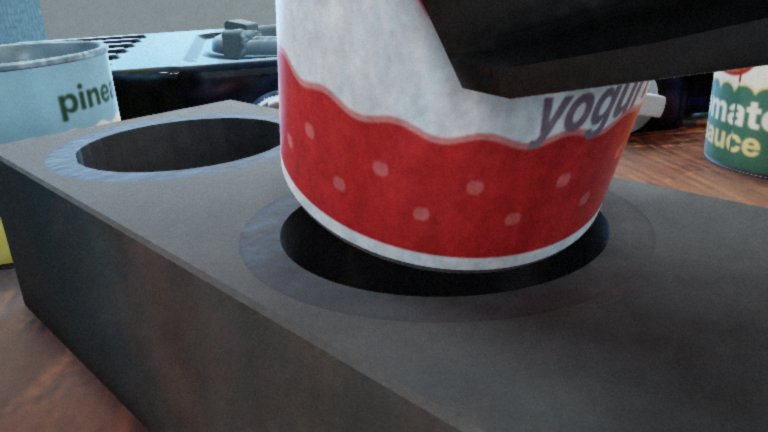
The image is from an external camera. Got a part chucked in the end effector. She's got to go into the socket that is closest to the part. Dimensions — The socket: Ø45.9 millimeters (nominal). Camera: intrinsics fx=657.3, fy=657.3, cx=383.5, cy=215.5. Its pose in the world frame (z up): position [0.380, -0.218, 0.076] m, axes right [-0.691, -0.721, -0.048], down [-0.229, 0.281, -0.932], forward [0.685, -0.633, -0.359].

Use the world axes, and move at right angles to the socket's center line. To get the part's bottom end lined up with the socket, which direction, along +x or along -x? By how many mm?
0.3 mm -x

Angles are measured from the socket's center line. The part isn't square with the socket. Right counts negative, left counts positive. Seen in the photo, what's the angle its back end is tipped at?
-9°

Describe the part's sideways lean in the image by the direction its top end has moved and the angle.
Right, 9°

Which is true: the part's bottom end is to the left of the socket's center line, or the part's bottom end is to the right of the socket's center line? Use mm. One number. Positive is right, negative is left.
0.1

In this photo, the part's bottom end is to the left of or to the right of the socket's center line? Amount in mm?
0.1 mm right

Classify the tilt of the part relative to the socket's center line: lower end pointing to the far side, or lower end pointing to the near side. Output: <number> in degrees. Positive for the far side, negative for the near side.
19

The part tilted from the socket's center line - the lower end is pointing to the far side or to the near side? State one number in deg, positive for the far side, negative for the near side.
19

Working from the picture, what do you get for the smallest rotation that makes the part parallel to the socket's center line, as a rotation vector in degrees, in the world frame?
[8, 19, 0]

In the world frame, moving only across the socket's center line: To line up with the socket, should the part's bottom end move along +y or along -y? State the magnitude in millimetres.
0.4 mm +y

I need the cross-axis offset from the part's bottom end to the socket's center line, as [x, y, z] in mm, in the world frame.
[-0.3, 0.4, 0.0]

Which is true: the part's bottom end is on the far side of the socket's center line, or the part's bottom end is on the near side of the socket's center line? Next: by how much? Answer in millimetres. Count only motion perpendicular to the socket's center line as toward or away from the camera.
0.5 mm to the far side
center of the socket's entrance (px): (441, 220)
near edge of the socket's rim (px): (442, 296)
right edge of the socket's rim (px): (605, 217)
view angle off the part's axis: 55°
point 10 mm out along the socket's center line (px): (439, 153)
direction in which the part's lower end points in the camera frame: [-0.08, 0.75, 0.65]
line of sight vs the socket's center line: 68°
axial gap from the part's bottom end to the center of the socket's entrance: 8.4 mm
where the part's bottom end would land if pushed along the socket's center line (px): (441, 219)
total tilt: 21°
